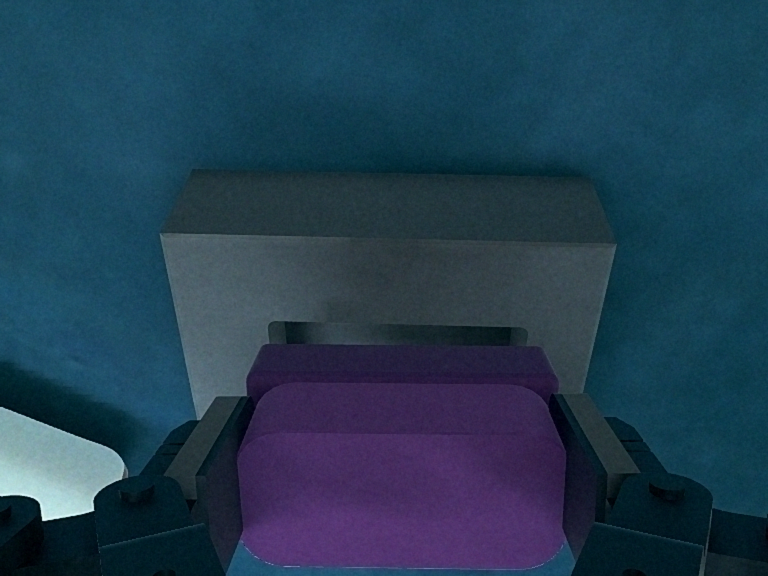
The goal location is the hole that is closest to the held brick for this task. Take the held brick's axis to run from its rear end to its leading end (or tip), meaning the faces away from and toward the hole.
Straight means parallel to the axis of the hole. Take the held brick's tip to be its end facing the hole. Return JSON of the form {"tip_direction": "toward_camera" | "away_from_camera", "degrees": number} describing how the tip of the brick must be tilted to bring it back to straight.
{"tip_direction": "toward_camera", "degrees": 19}
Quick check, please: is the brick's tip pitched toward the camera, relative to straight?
No
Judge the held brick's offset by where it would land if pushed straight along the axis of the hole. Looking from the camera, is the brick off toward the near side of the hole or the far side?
Near side
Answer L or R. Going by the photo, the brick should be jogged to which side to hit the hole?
L
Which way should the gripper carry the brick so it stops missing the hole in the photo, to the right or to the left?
It should carry it to the left.
